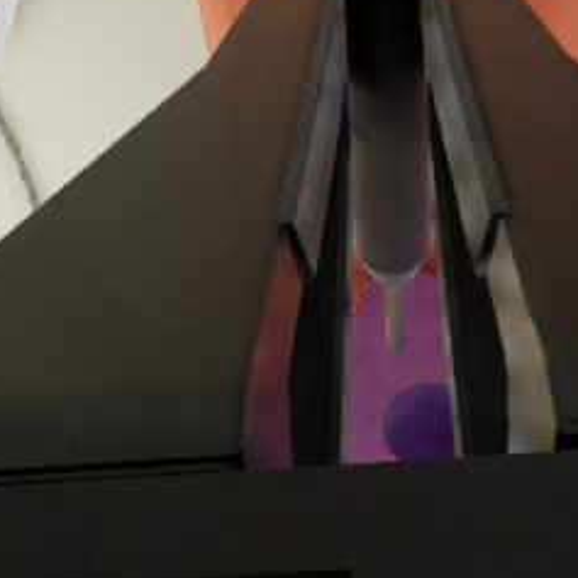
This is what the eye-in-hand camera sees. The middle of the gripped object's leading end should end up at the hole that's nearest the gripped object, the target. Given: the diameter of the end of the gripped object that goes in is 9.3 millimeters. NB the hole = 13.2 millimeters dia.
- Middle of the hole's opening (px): [430, 424]
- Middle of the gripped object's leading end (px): [397, 353]
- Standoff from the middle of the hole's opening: 14.1 mm
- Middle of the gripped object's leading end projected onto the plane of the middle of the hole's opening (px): [398, 413]
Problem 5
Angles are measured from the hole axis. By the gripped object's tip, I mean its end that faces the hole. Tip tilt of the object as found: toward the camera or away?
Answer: As found, the tip is tilted 8° away from the camera.
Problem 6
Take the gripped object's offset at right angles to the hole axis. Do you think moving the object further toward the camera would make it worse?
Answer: No
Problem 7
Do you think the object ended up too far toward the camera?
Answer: No
